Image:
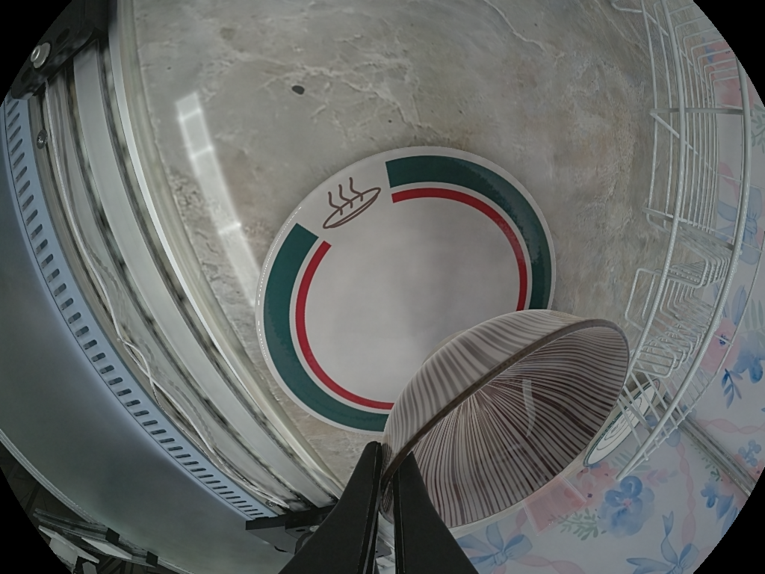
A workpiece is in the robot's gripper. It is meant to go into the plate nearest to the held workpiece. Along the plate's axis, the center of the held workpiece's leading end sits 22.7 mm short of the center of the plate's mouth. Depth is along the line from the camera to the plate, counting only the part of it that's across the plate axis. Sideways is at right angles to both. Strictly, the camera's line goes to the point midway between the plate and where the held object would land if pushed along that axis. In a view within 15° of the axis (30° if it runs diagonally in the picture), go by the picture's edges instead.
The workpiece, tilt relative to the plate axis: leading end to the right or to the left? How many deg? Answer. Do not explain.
Left, 1°
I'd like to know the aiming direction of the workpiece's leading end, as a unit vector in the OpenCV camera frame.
[-0.23, -0.36, 0.90]
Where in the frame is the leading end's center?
[461, 369]
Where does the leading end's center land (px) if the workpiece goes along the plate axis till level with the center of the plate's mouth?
[444, 345]
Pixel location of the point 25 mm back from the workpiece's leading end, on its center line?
[485, 401]
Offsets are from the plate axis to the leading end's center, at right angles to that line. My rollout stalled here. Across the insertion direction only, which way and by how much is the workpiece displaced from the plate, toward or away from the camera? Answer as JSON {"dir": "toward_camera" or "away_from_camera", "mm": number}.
{"dir": "away_from_camera", "mm": 17.3}
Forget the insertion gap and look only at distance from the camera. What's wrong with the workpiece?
Too far from the camera.
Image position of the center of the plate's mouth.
[430, 324]
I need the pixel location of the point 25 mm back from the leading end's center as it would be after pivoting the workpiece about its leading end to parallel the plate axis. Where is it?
[485, 401]
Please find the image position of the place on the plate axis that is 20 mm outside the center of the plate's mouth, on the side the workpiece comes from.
[445, 345]
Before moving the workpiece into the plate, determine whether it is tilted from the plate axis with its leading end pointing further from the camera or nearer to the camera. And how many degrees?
0°
